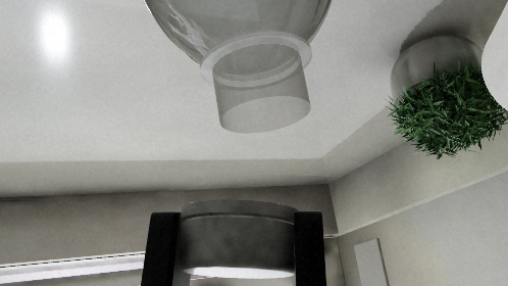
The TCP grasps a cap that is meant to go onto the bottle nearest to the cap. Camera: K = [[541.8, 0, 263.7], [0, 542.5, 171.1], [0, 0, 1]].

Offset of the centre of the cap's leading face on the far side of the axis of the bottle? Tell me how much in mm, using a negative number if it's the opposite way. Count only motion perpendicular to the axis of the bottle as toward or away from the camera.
-7.1

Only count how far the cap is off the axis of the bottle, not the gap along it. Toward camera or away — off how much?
7.1 mm toward the camera.

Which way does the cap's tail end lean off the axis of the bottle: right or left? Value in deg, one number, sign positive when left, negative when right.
11

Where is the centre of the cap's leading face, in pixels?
[240, 212]

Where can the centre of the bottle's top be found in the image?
[256, 67]

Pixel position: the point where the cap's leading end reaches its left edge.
[180, 211]

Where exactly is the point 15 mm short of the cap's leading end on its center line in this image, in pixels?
[238, 273]

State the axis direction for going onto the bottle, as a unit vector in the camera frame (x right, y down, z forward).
[-0.16, -0.95, 0.27]

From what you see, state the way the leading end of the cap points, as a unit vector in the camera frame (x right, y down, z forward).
[0.03, -0.96, 0.27]

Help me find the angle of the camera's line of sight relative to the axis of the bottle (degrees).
64°

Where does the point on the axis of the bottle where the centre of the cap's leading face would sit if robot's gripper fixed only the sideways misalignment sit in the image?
[282, 211]

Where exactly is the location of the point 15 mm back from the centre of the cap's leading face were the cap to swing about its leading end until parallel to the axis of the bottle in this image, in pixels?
[250, 272]

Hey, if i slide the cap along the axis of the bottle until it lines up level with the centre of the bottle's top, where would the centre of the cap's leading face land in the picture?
[217, 61]
